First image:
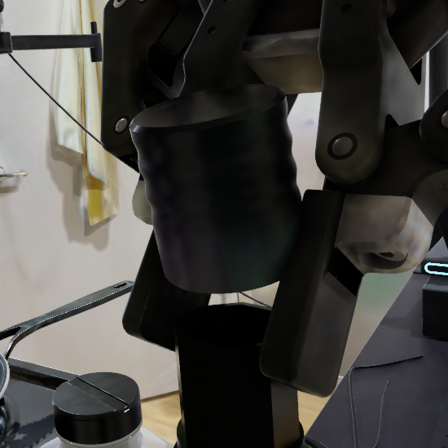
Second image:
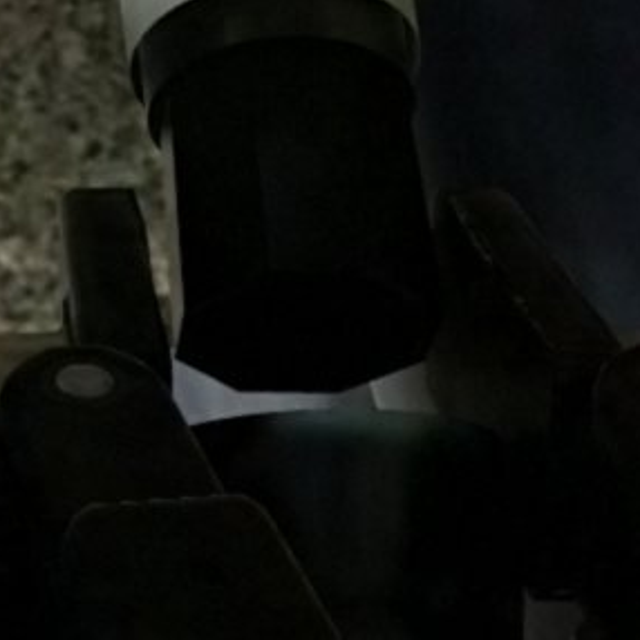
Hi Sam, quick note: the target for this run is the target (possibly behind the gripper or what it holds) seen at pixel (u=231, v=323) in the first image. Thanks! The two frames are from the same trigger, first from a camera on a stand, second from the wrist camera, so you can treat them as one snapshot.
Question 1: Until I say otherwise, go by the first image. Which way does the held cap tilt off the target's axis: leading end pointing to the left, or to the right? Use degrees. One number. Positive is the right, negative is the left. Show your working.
Leading end at [234, 257]
30 mm back along its center line: [208, 123]
If it were straight, that would be at [224, 117]
The difference has a component of 16.1 px to the left
At about 5.02 px/mm, that's 16.1 / 5.02 = 3.2 mm
Its rear end leans asin(3.2 / 30) = 6° that way, so its leading end points to the right
=> 6

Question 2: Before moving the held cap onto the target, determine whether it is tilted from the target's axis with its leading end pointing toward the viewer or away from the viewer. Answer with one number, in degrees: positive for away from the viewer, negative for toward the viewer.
9

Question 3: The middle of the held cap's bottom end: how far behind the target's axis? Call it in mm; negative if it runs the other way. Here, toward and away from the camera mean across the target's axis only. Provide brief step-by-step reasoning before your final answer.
The first image: leading end at [234, 257], target at [231, 323]
The second image: leading end at [317, 452], target at [308, 335]
Let g be the gap along the axis, d the offset away from the first image's camera, and s the offset to the right in the first image
s ≈ 1.5 mm
In the first image it looks 14.1 mm out along the axis: 0.92 g + 0.39 d = 14.1
In the second image it looks 9.8 mm out along the axis: 0.89 g - 0.41 d - 0.18 s = 9.8
Solving: g = 13.4 mm, d = 4.5 mm
=> 4.5

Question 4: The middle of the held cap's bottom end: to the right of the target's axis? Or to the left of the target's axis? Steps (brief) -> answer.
Leading end at [234, 257], target at [231, 323]
Gap along the axis ≈ 13.4 mm
Pushed straight on, it lands at [238, 315]
Its miss has a component of 7.1 px to the right
Scale that way ≈ 4.71 px/mm
Offset = 7.1 / 4.71 = 1.5 mm
=> Right

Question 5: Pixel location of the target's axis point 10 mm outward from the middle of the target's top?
[228, 279]

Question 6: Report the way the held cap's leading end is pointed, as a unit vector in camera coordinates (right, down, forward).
[0.24, 0.92, 0.32]

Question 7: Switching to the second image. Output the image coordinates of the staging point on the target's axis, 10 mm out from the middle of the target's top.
[320, 437]

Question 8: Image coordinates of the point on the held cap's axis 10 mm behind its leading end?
[328, 574]

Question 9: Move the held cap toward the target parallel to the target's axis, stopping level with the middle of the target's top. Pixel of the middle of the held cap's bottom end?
[300, 312]

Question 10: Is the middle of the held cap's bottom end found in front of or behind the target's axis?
In front
